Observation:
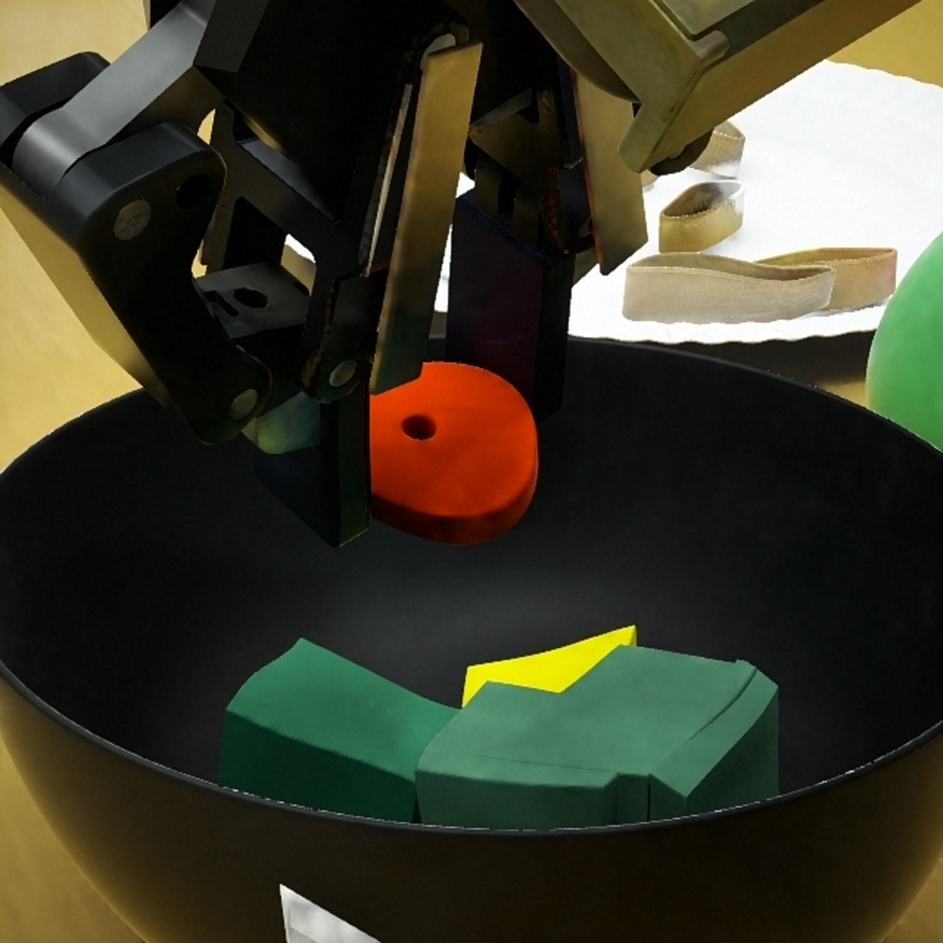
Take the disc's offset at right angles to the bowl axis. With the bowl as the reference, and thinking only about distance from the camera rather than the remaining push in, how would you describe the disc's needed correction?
Closer to the camera
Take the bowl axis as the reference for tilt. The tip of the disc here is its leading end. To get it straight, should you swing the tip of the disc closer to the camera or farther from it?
closer
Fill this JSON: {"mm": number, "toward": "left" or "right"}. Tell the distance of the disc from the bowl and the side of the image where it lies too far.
{"mm": 9, "toward": "left"}
